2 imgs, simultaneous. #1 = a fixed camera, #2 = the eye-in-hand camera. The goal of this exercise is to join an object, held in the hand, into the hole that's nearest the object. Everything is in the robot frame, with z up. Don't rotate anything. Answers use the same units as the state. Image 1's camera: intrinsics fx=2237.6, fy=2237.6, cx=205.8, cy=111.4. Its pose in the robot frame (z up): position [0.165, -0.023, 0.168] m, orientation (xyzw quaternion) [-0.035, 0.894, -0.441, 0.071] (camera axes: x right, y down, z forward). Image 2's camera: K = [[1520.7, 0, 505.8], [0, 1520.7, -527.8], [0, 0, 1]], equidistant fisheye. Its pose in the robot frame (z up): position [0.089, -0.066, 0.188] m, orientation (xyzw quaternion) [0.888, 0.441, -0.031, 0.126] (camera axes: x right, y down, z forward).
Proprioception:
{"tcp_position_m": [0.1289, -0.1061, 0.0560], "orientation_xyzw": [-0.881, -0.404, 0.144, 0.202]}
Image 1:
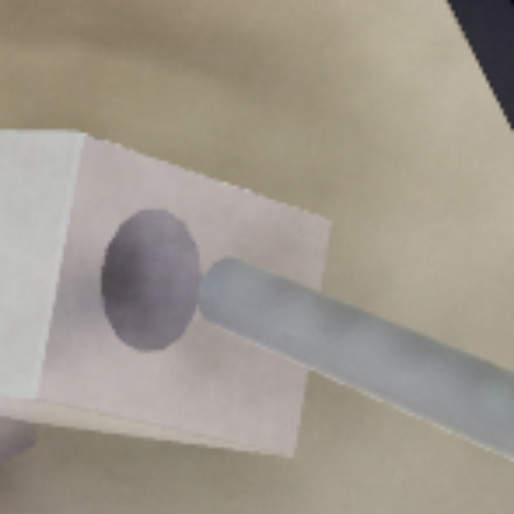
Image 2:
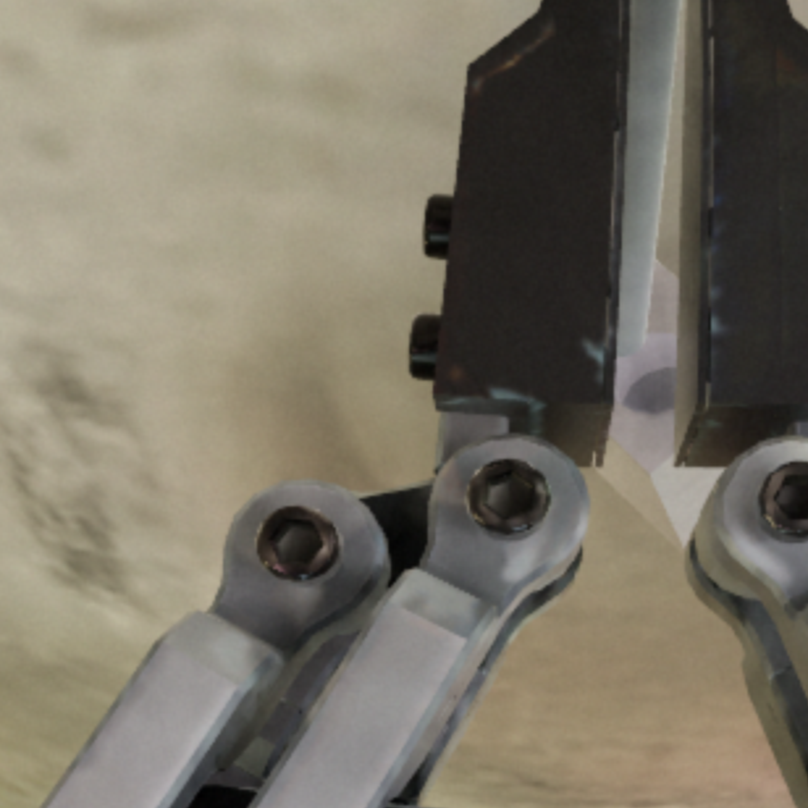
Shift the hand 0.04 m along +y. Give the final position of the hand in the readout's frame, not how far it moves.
[0.1289, -0.0661, 0.0560]
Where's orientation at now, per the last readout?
[-0.881, -0.404, 0.144, 0.202]
